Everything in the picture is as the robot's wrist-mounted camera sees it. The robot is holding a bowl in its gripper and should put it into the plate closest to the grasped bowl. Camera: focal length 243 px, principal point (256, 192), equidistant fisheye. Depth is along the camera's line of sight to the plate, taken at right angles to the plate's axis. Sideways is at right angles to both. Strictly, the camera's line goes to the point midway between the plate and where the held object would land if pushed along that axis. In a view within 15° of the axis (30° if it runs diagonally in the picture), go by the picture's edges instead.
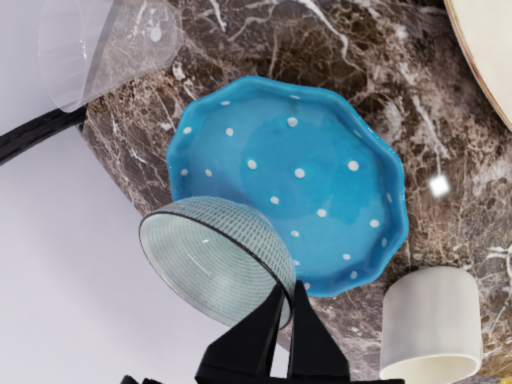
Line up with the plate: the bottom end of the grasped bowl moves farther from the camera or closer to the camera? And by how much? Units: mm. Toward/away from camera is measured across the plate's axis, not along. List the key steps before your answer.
Leading end at (247, 227), plate at (269, 216)
Gap along the axis ≈ 7.9 mm
Pushed straight in, it lands at (252, 221)
Its miss has a component of 13.9 px farther from the camera
Scale that way ≈ 0.9 px/mm
Offset = 13.9 / 0.9 = 15.4 mm
Answer: closer, 15.4 mm
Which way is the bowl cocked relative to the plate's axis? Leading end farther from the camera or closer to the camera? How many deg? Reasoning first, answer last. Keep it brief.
If it were straight, the bowl would be seen about 49° from end-on
It's seen about 50° from end-on
Its tail end leans 50 - 49 = 1° farther from the camera, so its leading end points closer to the camera
Answer: closer, 1°
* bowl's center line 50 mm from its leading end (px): (213, 275)
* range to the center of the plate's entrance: 18.2 cm
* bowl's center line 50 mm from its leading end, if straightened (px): (213, 274)
